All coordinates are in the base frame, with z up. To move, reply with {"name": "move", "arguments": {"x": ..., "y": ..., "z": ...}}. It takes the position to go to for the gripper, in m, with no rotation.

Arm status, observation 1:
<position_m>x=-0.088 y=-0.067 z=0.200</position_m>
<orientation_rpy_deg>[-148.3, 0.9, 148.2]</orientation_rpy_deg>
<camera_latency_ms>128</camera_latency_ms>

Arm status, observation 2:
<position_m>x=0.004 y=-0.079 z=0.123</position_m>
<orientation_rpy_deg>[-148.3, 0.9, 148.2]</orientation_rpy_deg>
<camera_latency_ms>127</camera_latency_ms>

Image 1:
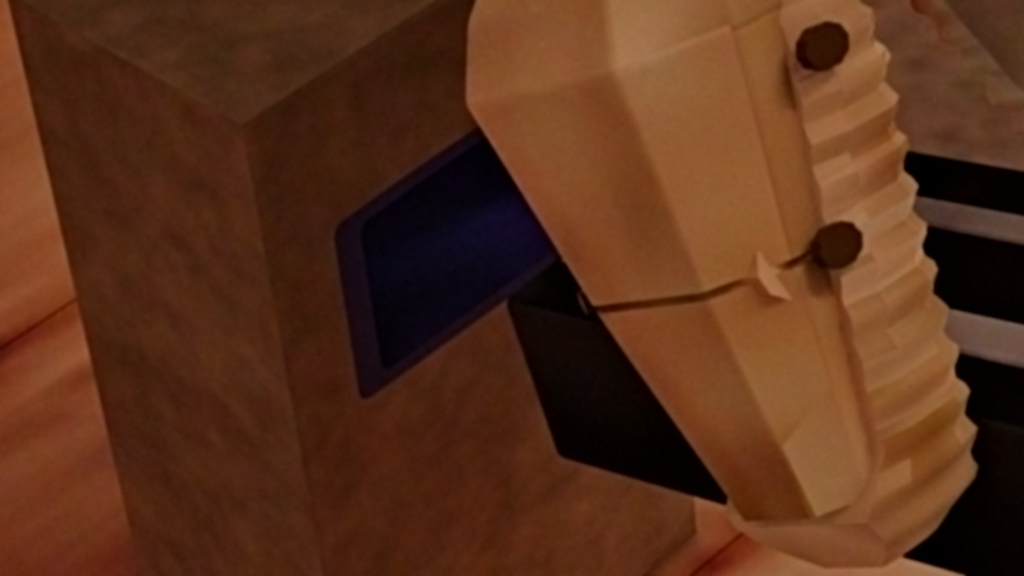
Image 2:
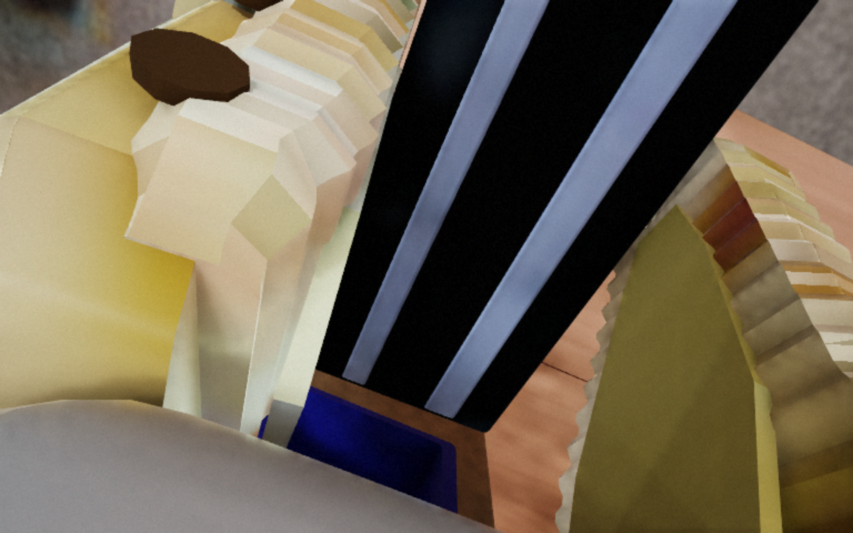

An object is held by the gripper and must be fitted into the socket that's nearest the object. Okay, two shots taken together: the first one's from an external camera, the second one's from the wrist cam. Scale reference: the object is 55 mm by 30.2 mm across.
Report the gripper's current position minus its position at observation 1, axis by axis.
x=0.092 y=-0.012 z=-0.077
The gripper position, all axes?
x=0.004 y=-0.079 z=0.123
